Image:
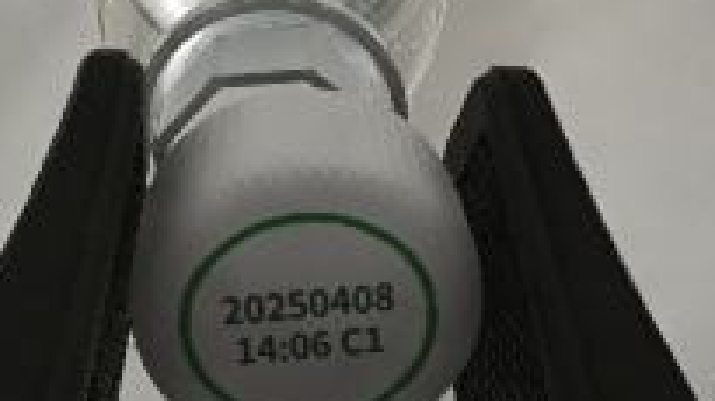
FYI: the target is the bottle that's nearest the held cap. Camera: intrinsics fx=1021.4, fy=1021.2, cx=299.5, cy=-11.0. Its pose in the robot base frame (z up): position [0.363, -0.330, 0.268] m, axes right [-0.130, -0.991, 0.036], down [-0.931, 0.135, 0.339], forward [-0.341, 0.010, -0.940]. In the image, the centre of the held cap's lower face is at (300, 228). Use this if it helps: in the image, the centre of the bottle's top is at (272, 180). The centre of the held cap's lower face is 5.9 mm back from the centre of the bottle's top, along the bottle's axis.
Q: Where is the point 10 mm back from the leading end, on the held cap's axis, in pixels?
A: (306, 292)
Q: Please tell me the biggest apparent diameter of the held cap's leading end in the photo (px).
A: 317
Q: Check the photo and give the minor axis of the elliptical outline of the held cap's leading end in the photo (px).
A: 270
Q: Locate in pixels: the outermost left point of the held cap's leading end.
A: (141, 237)
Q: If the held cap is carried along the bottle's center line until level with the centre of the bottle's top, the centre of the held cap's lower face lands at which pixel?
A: (298, 196)
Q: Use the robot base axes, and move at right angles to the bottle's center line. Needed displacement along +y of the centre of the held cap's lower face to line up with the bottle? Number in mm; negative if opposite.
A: 2.4
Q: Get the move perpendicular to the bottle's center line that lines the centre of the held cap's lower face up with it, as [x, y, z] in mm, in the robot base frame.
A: [2.3, 2.4, 0.0]
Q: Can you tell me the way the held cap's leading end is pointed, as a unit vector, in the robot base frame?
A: [0.02, 0.01, -1.00]
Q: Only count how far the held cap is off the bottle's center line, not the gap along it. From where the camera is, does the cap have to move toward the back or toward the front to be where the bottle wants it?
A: front
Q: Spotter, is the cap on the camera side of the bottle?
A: No
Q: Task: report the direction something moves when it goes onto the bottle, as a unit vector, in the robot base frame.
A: [0.00, 0.00, -1.00]
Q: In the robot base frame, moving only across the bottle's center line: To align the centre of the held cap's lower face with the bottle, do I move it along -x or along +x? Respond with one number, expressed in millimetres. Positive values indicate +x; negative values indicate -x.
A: 2.3
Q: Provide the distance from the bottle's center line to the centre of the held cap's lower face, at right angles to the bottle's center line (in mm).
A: 3.3
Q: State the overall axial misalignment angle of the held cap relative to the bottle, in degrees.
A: 1
